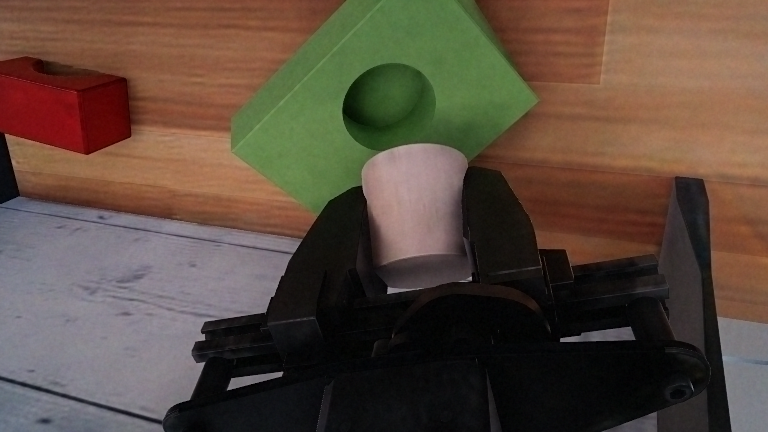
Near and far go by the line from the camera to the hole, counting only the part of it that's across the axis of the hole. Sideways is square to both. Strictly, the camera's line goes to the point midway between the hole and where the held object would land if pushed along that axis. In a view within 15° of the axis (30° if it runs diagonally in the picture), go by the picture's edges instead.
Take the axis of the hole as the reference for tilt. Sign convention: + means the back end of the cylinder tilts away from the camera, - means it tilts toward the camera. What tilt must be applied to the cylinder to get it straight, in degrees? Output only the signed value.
-29

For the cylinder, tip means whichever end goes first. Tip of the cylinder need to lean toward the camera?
No

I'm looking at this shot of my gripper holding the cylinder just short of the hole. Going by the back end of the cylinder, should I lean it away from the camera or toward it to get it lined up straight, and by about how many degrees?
Toward the camera, 29°

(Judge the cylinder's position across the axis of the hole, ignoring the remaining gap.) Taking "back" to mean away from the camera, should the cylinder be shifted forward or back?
forward

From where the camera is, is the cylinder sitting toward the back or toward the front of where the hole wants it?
back

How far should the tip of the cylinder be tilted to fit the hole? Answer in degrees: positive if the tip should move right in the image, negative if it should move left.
-17°

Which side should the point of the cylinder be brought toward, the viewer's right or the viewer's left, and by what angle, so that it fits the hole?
The viewer's left, 17°
